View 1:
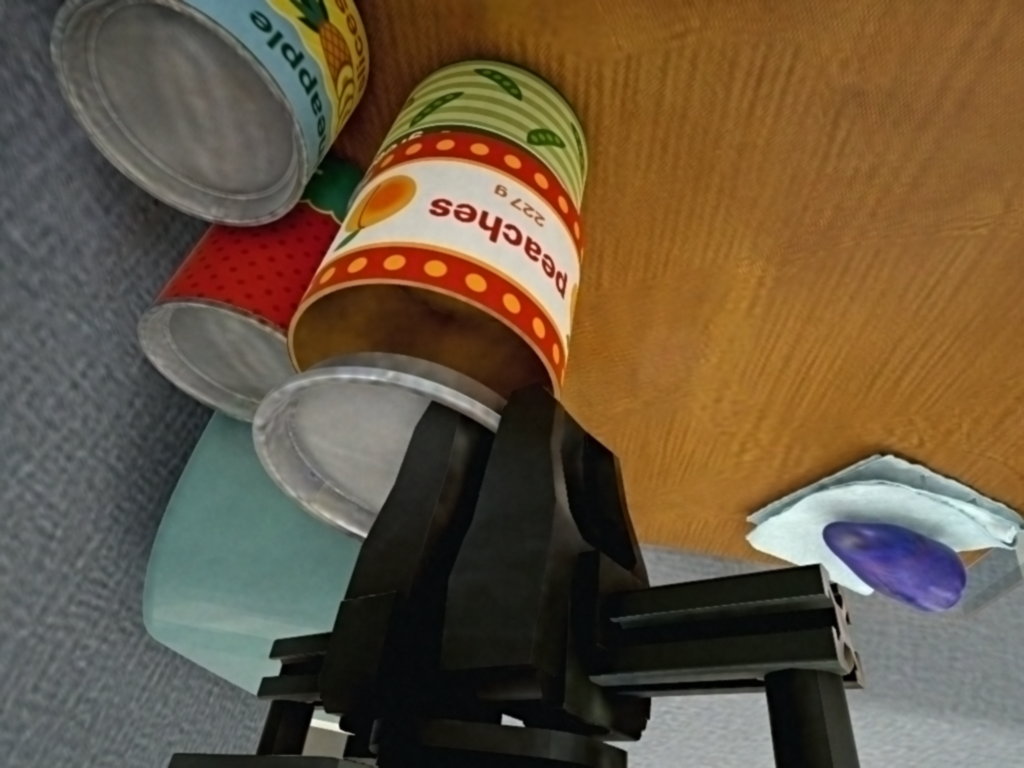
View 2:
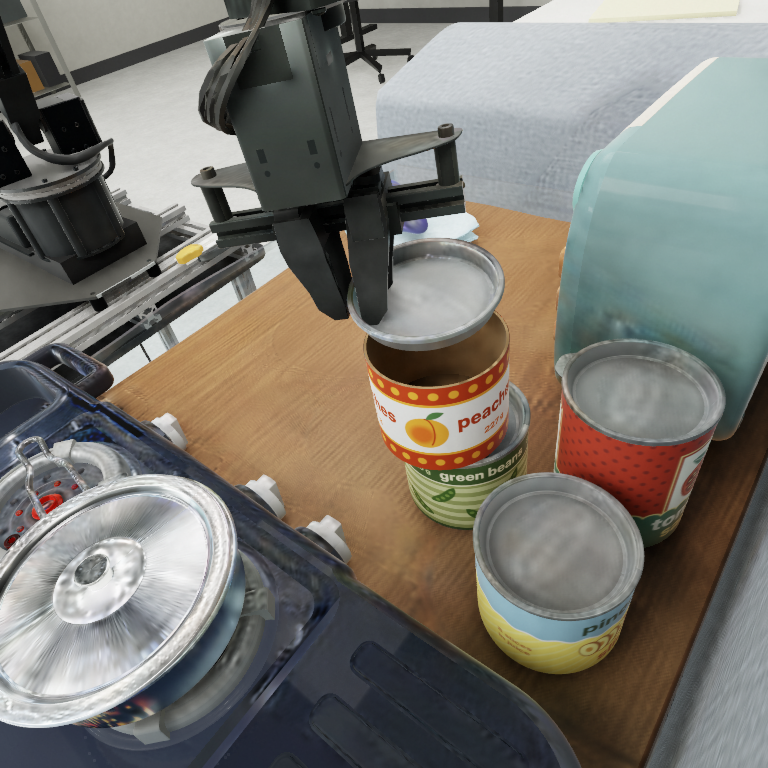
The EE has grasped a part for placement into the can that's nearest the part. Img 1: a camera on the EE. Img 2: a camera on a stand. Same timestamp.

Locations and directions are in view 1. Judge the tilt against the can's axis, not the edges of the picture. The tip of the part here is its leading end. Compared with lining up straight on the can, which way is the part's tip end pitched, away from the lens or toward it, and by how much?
Away from the lens, 5°
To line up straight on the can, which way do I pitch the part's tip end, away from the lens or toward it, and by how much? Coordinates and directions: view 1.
Toward the lens, 5°
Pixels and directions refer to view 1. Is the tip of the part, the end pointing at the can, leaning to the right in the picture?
Yes
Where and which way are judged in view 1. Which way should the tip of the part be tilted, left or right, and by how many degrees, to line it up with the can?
Left, 3 degrees
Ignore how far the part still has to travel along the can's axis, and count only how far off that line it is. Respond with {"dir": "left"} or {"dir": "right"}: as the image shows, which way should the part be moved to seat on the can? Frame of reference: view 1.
{"dir": "left"}
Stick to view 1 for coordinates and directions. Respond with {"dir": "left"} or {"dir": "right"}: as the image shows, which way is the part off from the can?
{"dir": "right"}
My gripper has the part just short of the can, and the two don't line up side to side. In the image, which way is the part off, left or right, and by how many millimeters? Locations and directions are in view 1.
Right, 4 mm
